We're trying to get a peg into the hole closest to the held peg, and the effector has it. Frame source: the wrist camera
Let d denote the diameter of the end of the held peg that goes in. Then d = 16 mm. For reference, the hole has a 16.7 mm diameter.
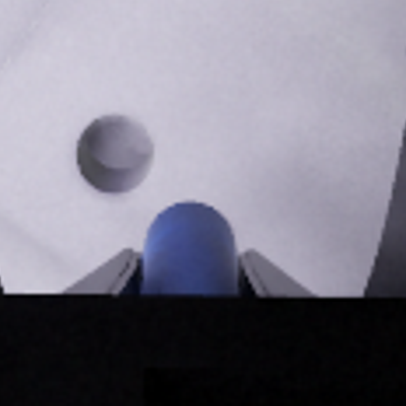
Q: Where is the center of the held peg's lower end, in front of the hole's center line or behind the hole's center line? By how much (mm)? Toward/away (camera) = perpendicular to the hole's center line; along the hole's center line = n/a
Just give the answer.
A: 4 mm in front

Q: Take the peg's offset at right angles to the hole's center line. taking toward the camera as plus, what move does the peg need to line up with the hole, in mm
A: -4 mm

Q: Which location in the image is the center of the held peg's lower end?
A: (190, 249)

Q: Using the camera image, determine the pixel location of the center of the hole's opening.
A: (115, 154)

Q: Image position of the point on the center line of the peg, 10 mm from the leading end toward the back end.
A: (189, 272)

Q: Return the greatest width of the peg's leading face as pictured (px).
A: 100

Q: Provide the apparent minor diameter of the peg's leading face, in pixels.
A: 92

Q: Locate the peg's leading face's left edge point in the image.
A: (144, 242)

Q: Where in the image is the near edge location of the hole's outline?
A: (121, 115)

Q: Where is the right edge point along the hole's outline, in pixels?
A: (153, 160)

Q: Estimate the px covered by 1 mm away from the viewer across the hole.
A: 4.7

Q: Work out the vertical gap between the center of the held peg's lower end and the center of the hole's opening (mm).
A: 46

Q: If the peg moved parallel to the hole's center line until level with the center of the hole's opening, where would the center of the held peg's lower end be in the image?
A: (194, 149)
